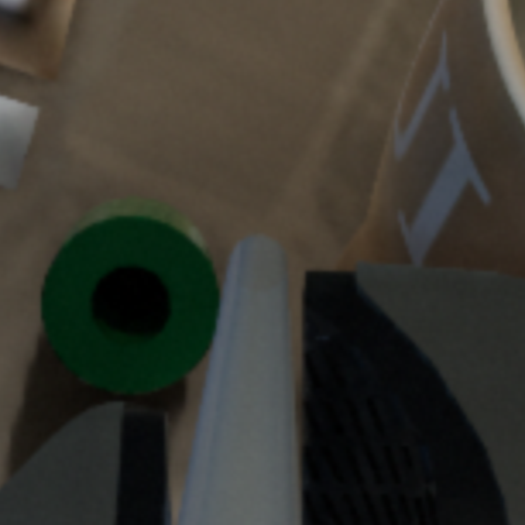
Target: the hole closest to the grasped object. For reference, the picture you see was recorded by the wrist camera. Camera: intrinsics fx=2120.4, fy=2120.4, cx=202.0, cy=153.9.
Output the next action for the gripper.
Swing the grasped object's tail end 3° to the right, pivoting on its leading end. Move the grasped object 18 mm to the left and 9 mm toward the bottom of the picture. Then guide it straight in.
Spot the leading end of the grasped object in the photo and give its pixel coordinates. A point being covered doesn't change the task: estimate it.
(258, 263)
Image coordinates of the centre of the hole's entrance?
(130, 305)
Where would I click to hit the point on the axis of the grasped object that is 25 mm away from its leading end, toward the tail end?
(257, 286)
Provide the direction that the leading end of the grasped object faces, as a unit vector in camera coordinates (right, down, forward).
[0.03, -0.06, 1.00]
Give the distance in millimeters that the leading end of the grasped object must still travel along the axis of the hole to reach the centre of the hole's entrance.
Unclear when looking along the axis: about 9 to 42 mm. A look from the side would help.
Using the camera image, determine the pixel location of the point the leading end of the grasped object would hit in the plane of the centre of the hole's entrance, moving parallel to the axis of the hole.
(249, 245)
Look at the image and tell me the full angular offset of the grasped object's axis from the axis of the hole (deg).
3
